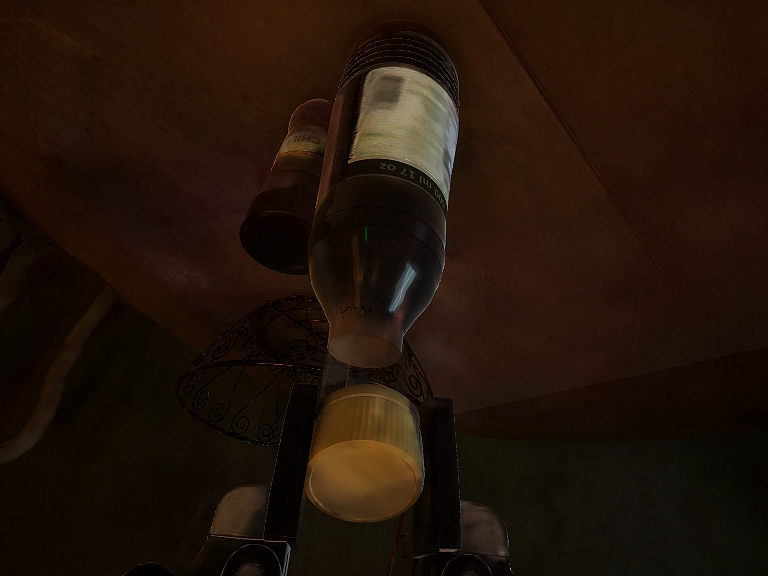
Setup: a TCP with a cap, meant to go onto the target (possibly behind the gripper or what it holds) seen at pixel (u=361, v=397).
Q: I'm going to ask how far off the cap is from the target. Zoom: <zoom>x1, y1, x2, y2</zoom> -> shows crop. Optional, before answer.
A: <zoom>310, 360, 500, 550</zoom>
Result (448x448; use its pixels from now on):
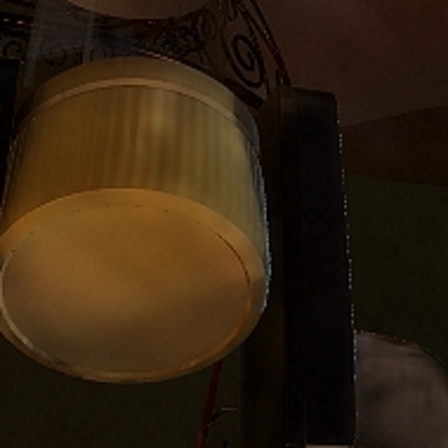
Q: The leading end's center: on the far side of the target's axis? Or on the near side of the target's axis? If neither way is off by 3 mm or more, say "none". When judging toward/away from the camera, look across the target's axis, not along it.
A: none
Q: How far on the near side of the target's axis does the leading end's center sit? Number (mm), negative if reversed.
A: -0.1
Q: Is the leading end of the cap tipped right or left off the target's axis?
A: Left
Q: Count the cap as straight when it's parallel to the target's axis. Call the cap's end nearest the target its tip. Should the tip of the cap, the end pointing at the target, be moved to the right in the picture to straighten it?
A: Yes
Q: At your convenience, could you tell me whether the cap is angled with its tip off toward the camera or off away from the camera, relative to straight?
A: Away
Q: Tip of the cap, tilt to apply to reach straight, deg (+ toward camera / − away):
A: 27°
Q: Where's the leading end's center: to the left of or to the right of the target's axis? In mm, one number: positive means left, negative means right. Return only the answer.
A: -2.6
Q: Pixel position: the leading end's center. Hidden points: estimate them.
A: (133, 158)
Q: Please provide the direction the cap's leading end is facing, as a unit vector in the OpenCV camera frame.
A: [0.01, -0.45, 0.89]
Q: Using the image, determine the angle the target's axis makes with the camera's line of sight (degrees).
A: 69 deg
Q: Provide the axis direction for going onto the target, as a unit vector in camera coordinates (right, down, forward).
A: [0.08, -0.80, 0.59]
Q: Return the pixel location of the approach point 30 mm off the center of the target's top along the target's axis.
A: (91, 339)
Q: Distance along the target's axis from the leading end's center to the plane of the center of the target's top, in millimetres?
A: 9.1 mm
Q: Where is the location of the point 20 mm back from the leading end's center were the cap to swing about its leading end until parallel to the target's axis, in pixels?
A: (114, 332)
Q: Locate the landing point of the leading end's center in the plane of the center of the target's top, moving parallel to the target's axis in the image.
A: (141, 90)
